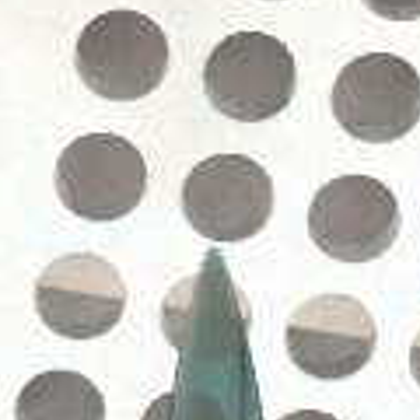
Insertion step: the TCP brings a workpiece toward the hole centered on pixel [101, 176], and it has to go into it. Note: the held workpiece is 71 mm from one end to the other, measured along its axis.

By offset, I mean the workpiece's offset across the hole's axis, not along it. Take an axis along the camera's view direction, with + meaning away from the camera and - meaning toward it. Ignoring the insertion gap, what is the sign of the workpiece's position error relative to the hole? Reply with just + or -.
+
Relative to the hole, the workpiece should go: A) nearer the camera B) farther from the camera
A
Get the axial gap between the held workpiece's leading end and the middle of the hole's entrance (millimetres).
1.8 mm
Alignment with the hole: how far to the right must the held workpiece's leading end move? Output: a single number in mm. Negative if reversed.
-9.4
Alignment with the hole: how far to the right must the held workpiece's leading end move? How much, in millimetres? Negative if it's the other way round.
-9.4
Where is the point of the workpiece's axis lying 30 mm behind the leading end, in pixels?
(215, 381)
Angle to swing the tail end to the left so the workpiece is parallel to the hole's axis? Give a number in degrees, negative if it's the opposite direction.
-0.5
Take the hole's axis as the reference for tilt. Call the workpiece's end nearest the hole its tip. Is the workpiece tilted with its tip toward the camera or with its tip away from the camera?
It's tilted 2.5° with its tip away from the camera.
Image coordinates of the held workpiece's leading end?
(213, 254)
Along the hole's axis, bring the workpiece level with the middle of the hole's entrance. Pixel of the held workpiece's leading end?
(213, 247)
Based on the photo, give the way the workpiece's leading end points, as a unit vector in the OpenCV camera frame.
[0.00, -0.20, 0.98]
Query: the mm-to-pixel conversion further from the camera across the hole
11.6
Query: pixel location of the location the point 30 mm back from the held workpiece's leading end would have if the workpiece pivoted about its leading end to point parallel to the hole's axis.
(218, 399)
